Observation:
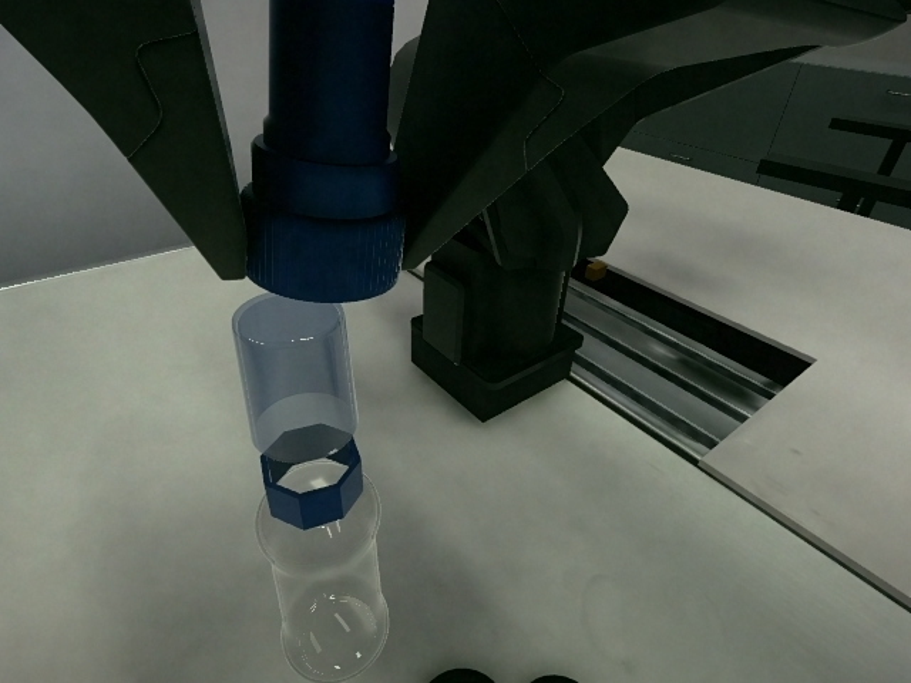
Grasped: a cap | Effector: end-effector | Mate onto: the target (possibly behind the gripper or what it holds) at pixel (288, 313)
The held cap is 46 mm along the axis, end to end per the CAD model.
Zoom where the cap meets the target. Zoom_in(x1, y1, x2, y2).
zoom_in(70, 0, 630, 560)
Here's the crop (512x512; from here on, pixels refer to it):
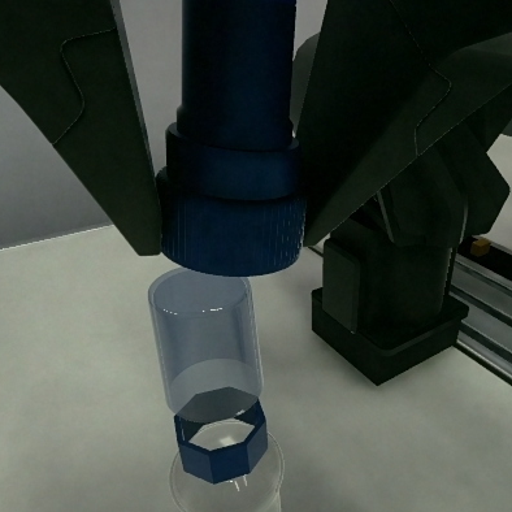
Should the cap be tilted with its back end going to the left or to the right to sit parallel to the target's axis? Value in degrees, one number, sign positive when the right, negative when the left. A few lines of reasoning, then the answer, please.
Bottom at [232, 245]
30 mm back along its center line: [237, 85]
If it were straight, that would be at [215, 85]
The difference has a component of 22.0 px to the right
At about 6.03 px/mm, that's 22.0 / 6.03 = 3.6 mm
Its back end leans asin(3.6 / 30) = 7° that way, so its bottom points to the left
Final answer: -7
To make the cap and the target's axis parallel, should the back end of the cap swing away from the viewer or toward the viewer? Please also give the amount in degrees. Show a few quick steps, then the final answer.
If it were straight, the cap would be seen about 63° from end-on
It's seen about 65° from end-on
Its back end leans 65 - 63 = 2° away from the viewer, so its bottom points toward the viewer
Final answer: 2° toward
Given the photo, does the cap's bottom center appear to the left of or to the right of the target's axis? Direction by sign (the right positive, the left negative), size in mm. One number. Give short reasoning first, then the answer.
Bottom at [232, 245], target at [199, 285]
Gap along the axis ≈ 7.4 mm
Pushed straight on, it lands at [235, 276]
Its miss has a component of 36.3 px to the right
Scale that way ≈ 4.96 px/mm
Offset = 36.3 / 4.96 = 7.3 mm
Final answer: 7.3
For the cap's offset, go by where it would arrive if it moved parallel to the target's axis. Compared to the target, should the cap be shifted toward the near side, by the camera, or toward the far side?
Toward the near side, 2.3 mm.
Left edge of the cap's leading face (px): [158, 243]
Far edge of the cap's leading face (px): [226, 219]
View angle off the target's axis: 59°
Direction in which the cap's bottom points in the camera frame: [-0.16, 0.84, 0.51]
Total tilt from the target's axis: 7°
